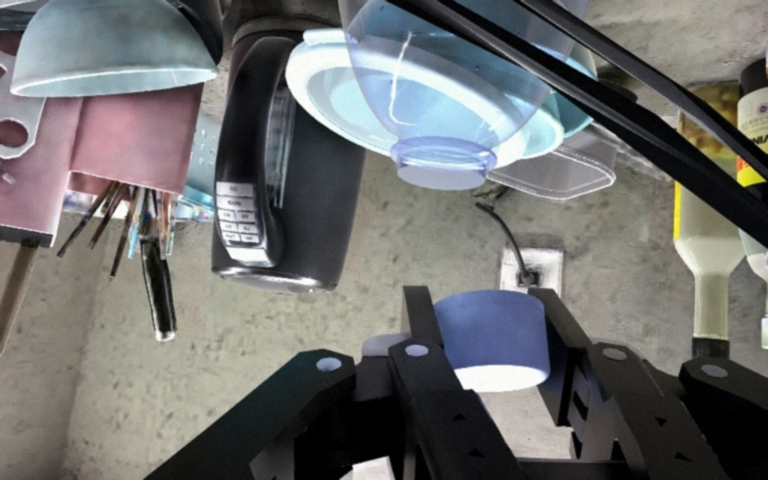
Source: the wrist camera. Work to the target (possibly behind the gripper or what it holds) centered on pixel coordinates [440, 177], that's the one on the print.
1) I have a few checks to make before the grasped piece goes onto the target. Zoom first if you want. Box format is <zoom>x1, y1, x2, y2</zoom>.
<zoom>330, 90, 630, 390</zoom>
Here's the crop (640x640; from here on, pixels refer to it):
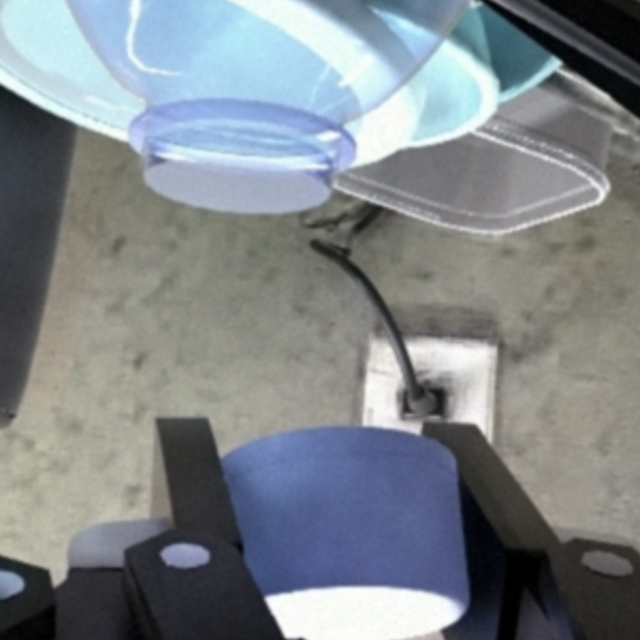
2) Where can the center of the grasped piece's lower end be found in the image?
(332, 470)
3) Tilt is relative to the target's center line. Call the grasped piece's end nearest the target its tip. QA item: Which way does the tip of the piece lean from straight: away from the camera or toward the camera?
The tip leans 16° away from the camera.
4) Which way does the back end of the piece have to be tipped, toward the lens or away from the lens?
Away from the lens
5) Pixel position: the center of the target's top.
(236, 187)
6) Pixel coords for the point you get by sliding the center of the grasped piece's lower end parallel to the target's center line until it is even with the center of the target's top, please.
(356, 193)
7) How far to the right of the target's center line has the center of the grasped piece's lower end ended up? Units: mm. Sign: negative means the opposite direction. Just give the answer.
+15.7
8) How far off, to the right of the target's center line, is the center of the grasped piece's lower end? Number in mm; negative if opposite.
+15.7
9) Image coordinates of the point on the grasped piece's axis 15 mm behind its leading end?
(341, 588)
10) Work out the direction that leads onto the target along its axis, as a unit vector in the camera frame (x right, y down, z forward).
[0.12, -0.98, 0.18]
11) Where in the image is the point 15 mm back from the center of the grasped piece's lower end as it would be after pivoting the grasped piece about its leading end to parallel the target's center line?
(322, 592)
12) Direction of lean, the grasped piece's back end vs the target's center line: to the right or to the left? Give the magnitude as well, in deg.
Right, 8 degrees
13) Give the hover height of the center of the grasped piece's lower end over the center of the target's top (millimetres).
36.3 mm
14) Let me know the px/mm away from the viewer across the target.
2.2
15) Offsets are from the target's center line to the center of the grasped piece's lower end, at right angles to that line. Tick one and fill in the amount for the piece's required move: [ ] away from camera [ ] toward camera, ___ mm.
Away from camera, 1.6 mm
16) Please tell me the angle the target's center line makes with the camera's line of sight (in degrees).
73 degrees
